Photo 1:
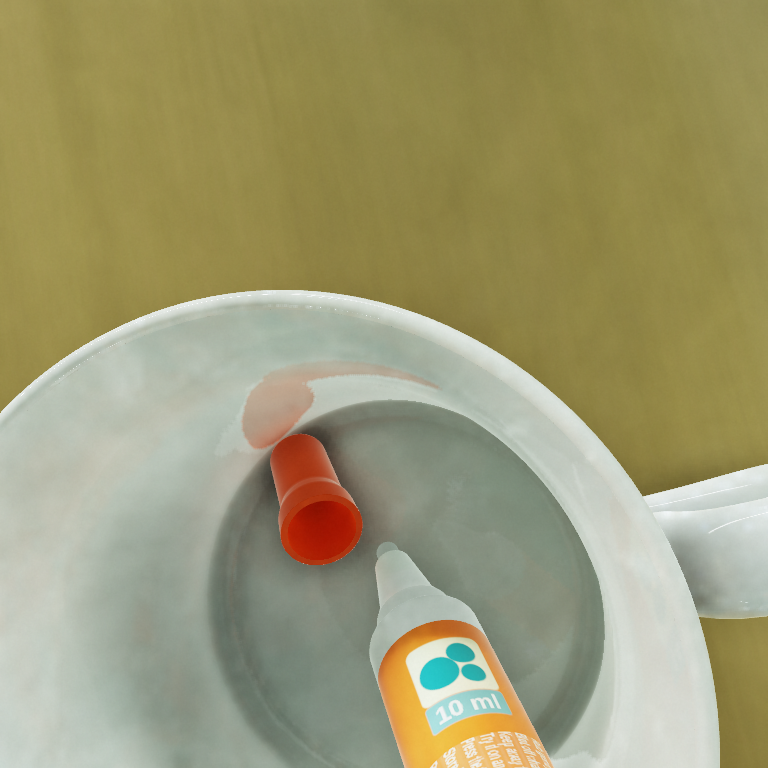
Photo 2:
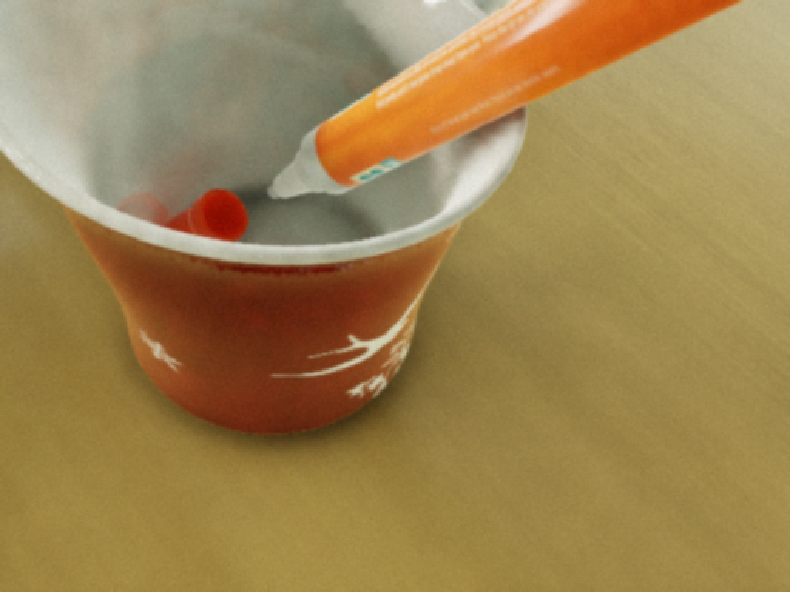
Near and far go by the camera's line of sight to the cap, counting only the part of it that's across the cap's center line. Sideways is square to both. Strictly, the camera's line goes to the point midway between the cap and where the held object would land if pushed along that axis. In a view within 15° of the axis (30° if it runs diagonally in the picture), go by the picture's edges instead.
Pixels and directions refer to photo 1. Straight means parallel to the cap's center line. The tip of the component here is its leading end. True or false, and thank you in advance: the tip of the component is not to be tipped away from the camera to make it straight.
True
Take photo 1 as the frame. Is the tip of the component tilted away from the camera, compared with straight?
Yes
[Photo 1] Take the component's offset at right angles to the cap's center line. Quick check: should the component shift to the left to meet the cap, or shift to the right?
It should shift to the left.
